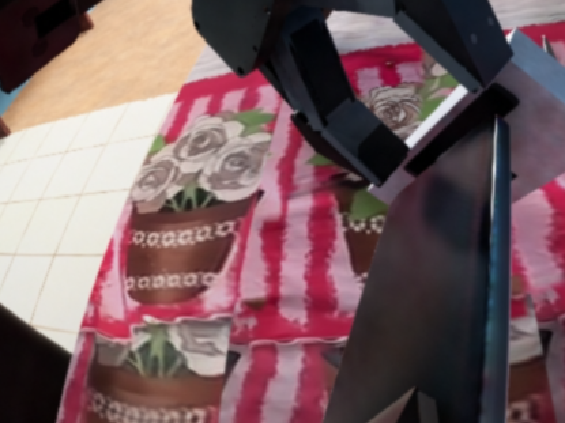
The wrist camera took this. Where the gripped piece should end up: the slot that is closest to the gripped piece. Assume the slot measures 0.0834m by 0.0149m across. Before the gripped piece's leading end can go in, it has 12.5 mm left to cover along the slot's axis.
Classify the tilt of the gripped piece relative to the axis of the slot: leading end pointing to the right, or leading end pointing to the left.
Left

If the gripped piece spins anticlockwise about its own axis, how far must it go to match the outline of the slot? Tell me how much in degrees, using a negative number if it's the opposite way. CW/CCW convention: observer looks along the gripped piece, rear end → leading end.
7

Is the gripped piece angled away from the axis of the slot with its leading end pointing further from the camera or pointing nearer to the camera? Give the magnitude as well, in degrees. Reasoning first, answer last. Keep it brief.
If it were straight, the gripped piece would be seen about 52° from end-on
It's seen about 36° from end-on
Its rear end leans 52 - 36 = 16° nearer to the camera, so its leading end points further from the camera
So: Further, 16 deg

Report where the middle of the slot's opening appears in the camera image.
[454, 140]

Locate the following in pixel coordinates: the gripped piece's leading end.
[446, 161]

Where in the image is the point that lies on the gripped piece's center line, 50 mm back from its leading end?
[431, 235]

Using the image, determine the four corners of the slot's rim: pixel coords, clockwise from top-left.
[405, 166], [491, 85], [518, 106], [426, 181]

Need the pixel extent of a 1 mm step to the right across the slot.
2.0

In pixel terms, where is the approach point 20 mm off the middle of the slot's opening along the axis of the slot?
[440, 170]

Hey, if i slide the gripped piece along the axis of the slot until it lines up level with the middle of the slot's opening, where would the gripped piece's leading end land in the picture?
[454, 143]
